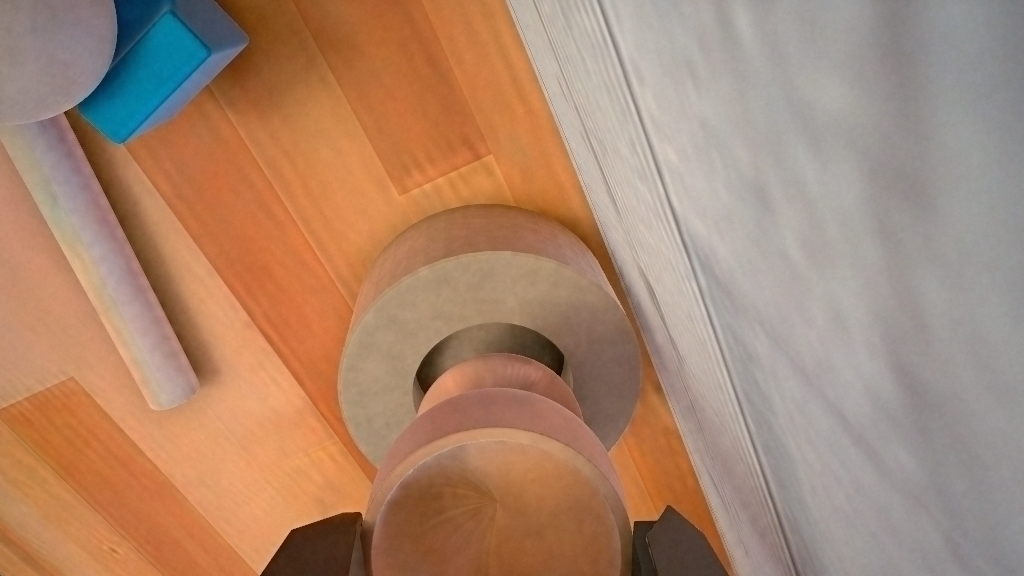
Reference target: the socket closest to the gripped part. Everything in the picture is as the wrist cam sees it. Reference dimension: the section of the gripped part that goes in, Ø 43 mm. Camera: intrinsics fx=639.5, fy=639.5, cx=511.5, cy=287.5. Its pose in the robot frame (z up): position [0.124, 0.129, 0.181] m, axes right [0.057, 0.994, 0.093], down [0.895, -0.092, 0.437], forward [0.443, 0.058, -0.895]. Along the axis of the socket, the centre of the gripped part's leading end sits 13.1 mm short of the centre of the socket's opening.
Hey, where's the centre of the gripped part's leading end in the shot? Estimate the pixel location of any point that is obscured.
(499, 432)
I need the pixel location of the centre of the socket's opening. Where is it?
(493, 392)
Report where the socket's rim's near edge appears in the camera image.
(485, 323)
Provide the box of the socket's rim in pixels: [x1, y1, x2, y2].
[412, 322, 572, 455]
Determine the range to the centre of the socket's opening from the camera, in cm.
17.7 cm
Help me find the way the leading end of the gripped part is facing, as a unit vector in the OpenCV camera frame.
[-0.01, -0.15, 0.99]
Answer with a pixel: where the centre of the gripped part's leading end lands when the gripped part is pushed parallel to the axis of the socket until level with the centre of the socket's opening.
(496, 402)
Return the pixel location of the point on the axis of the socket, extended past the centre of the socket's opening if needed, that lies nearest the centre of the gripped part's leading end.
(496, 422)
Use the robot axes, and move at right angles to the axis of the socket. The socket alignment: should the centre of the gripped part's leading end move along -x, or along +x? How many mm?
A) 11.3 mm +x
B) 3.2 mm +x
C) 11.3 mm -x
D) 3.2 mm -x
D
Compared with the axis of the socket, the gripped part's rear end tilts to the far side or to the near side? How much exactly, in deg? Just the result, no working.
18 degrees to the near side
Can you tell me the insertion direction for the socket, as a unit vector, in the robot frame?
[0.00, 0.00, -1.00]
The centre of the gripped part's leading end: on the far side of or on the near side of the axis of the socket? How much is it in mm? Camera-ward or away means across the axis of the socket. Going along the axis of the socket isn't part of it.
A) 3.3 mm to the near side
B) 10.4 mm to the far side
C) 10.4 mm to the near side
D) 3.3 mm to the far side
D
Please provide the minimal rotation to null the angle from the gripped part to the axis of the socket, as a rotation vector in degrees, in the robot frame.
[-4, 18, 0]
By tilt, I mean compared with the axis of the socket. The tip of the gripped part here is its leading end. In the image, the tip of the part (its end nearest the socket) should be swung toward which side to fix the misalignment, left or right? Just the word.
left
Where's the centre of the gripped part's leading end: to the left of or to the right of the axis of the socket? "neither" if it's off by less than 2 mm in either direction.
neither
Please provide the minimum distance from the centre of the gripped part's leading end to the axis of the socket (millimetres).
3.3
